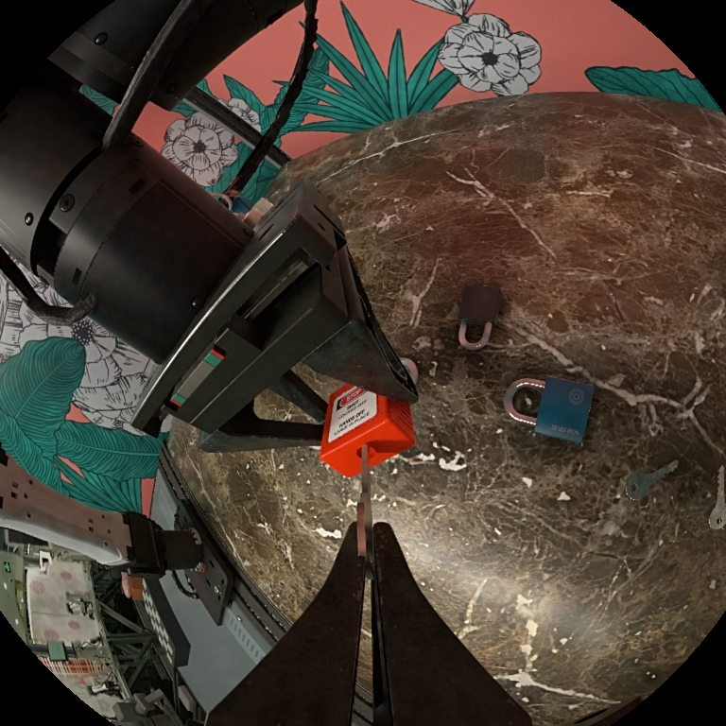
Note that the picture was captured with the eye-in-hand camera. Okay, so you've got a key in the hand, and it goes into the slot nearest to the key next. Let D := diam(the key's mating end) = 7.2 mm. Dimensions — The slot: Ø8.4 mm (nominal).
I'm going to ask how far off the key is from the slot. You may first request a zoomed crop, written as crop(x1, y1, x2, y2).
crop(320, 410, 450, 540)
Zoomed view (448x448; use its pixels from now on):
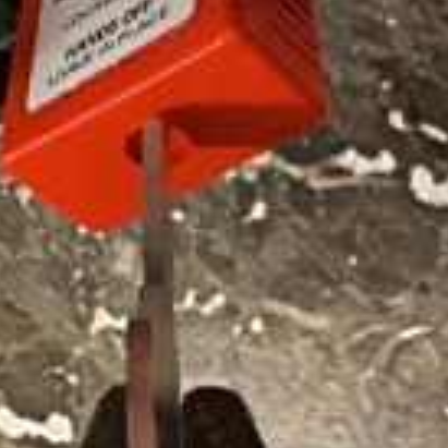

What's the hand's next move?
Tilt the key's rear end 7° away from the camera, pivoting on its leading end. Shift the key 5.0 mm away from the camera. Then push it straight in.

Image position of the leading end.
(156, 128)

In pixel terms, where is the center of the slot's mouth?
(157, 147)

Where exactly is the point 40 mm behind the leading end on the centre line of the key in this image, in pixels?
(159, 408)

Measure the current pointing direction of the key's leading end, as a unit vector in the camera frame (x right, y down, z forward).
[0.00, -0.42, 0.91]

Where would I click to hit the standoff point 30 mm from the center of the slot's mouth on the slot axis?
(154, 359)

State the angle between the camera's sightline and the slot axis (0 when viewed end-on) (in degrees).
49°

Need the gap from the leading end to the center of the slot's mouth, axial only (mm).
1.3 mm

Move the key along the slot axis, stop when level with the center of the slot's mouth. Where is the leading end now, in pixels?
(157, 120)

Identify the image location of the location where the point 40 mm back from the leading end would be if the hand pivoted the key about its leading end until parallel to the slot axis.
(151, 434)
